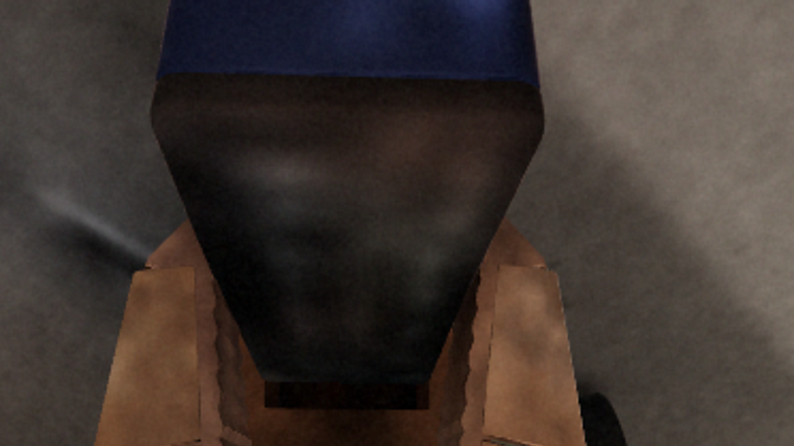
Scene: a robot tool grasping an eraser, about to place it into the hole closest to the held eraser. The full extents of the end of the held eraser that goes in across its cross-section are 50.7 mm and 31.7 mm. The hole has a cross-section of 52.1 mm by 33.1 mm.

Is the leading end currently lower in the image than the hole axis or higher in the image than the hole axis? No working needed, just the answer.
Higher

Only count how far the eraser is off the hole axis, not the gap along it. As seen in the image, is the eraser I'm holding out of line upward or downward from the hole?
upward

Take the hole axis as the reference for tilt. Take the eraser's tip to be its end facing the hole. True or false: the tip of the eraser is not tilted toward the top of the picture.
True

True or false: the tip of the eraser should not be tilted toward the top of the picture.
False

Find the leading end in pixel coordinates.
[346, 334]

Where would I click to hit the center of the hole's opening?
[347, 357]

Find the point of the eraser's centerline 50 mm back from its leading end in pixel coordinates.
[347, 262]

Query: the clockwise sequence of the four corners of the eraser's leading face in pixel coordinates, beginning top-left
[272, 286], [422, 290], [424, 386], [265, 382]

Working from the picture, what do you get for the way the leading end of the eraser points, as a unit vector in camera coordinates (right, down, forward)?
[-0.02, 0.38, 0.92]

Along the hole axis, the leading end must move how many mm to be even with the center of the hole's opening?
Hard to tell when looking along the axis: roughly 0 to 19 mm. A look from the side would help.

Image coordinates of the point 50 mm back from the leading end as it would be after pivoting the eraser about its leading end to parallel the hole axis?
[344, 281]

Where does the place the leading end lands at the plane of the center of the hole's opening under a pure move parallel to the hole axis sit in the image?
[346, 341]
